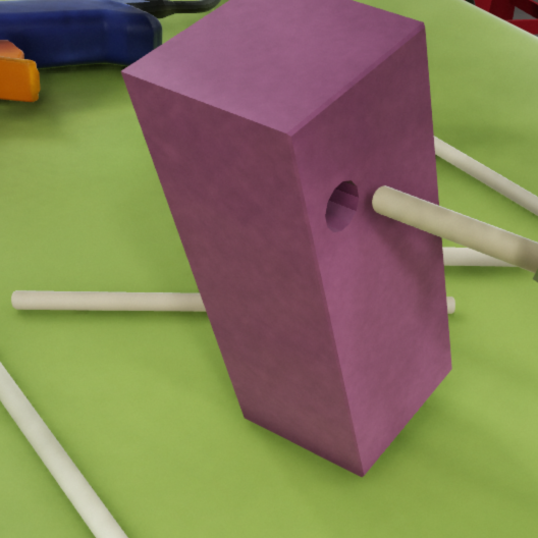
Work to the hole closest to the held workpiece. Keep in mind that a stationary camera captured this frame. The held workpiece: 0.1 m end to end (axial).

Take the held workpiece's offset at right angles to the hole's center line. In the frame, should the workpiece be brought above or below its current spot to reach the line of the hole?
Below
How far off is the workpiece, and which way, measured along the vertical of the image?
3.1 mm toward the top
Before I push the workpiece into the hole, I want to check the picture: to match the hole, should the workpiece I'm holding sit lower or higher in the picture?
lower
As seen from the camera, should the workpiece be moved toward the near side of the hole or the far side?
near
